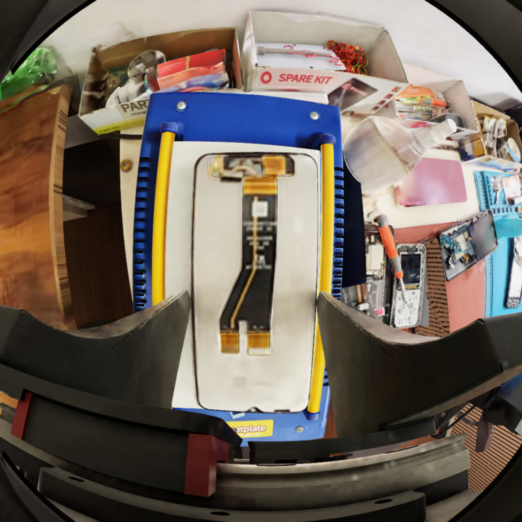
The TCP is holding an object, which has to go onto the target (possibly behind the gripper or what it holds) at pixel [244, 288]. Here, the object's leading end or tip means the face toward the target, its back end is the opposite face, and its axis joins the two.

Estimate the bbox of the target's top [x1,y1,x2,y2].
[170, 136, 325, 414]
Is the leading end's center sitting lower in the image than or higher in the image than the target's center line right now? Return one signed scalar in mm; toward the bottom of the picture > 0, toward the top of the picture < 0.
-4.0
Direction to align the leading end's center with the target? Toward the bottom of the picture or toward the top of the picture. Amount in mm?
4.0 mm down
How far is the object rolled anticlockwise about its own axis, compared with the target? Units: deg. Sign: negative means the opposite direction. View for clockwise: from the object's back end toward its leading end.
0.8
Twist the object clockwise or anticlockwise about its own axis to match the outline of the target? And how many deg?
0.8° clockwise
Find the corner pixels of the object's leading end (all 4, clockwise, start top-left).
(195, 153), (316, 154), (307, 411), (195, 408)
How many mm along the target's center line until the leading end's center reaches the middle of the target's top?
Unclear from nearly end-on: about 31 to 51 mm. A look from the side would help.
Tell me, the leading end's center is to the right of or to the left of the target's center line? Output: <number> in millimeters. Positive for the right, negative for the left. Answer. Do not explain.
1.5
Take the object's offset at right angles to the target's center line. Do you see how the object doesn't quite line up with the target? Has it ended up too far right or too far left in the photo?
It's ended up too far right.
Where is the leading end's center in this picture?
(252, 289)
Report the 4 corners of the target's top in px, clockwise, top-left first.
(171, 136), (325, 148), (310, 410), (170, 414)
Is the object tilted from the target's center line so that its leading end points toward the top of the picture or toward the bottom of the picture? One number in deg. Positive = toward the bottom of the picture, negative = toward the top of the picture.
1.5
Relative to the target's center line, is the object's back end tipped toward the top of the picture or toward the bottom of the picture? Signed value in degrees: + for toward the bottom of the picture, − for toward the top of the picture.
-1.5
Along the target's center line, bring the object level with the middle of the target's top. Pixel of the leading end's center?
(246, 282)
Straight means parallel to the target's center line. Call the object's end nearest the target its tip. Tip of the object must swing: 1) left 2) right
1
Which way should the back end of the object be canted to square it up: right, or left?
It should be canted right.
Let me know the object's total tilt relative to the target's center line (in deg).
9.1
